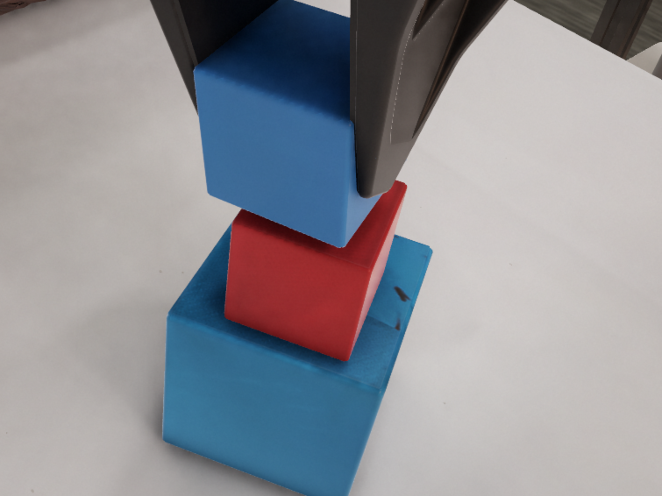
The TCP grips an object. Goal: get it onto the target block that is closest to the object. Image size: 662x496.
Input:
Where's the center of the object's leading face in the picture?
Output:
[310, 177]

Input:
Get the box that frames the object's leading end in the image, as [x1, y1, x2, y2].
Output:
[205, 115, 407, 252]

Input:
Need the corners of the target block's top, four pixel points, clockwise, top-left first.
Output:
[286, 141], [409, 182], [371, 272], [229, 222]

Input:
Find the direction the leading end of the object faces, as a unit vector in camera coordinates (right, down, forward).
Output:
[-0.08, 0.72, 0.69]

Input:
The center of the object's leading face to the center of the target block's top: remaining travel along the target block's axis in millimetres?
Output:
6.0 mm

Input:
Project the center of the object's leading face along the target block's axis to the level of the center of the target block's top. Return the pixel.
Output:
[306, 200]

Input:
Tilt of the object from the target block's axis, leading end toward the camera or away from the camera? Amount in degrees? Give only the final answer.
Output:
Away, 4°

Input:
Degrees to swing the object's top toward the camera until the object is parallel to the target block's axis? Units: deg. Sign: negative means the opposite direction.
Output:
-4

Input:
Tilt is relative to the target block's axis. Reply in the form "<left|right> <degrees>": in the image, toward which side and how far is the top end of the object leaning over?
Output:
left 7

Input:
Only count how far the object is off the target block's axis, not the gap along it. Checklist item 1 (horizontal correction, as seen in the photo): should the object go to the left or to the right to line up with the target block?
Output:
Right

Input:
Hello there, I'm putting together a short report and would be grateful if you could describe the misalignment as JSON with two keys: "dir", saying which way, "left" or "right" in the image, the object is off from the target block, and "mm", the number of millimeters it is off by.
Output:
{"dir": "left", "mm": 3.8}

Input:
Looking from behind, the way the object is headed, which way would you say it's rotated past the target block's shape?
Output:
Clockwise.

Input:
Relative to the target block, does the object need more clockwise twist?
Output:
No.

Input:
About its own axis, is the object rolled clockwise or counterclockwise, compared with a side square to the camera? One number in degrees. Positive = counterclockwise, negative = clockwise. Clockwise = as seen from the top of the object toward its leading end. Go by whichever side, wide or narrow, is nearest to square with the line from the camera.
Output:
-28

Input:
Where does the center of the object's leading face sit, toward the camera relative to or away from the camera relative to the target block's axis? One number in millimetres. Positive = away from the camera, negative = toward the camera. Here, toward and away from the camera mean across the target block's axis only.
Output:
-0.9
